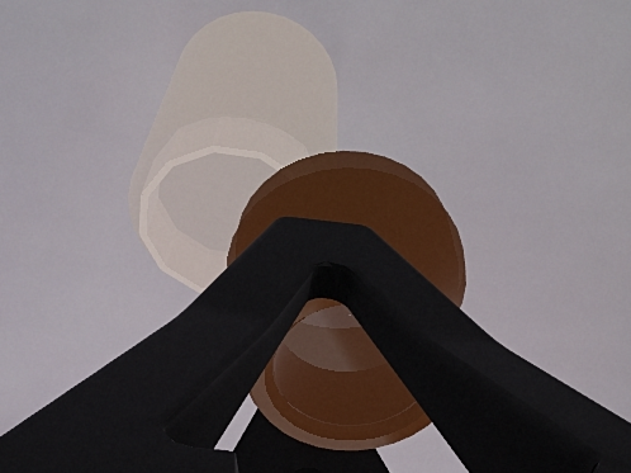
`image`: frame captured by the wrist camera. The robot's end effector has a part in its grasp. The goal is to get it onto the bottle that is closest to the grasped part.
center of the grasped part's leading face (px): (343, 245)
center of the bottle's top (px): (229, 226)
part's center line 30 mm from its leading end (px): (353, 357)
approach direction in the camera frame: [0.00, -0.52, 0.86]
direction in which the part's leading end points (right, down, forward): [-0.05, -0.51, 0.86]
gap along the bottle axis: 9.3 mm
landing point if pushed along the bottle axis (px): (343, 217)
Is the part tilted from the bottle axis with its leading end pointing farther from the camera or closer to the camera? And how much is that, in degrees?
farther, 1 degree
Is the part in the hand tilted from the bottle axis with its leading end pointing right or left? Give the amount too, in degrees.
left, 3 degrees
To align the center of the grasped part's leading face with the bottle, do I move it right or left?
left
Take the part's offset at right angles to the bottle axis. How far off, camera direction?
4.5 mm too close to the camera.
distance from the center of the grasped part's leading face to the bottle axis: 21.8 mm
